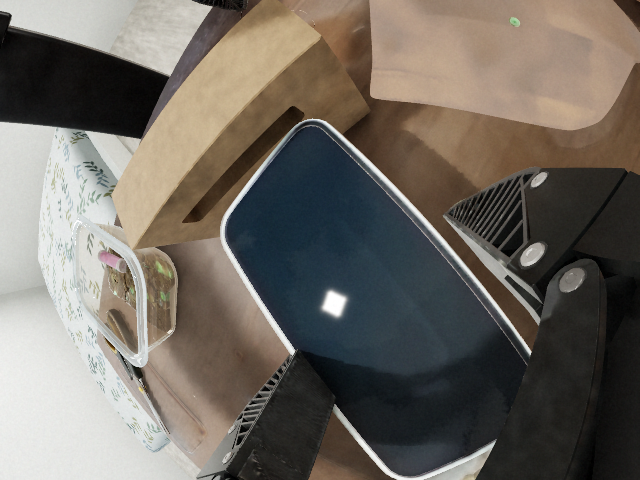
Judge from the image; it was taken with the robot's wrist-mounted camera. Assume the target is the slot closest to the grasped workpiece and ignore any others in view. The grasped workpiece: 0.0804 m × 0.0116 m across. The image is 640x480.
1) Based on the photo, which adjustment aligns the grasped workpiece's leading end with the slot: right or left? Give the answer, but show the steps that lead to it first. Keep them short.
Leading end at x=261, y=173, slot at x=237, y=171
Gap along the axis ≈ 6.2 mm
Pushed straight in, it lands at x=255, y=164
Its miss has a component of 19.0 px right
Scale that way ≈ 2.04 px/mm
Offset = 19.0 / 2.04 = 9.3 mm
=> left
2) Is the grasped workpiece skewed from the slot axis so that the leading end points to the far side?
yes
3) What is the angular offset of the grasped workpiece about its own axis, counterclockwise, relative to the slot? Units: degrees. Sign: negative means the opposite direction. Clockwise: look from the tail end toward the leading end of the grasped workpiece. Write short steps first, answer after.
Across its leading end, its midline runs from x=226, y=219 to x=304, y=123
Matched to the slot, that would run from x=225, y=219 to x=304, y=124
So it's rolled about 1° counterclockwise
=> 1
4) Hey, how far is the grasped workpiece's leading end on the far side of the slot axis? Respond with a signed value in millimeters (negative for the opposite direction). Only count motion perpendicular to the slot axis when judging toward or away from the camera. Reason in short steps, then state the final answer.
Leading end at x=261, y=173, slot at x=237, y=171
Gap along the axis ≈ 6.2 mm
Pushed straight in, it lands at x=255, y=164
Its miss has a component of 4.7 px to the far side
Scale that way ≈ 0.93 px/mm
Offset = 4.7 / 0.93 = 5.1 mm
=> 5.1
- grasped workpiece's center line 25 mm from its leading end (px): x=288, y=208
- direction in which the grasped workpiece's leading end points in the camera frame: [-0.58, -0.74, 0.34]
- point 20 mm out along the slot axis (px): x=257, y=203
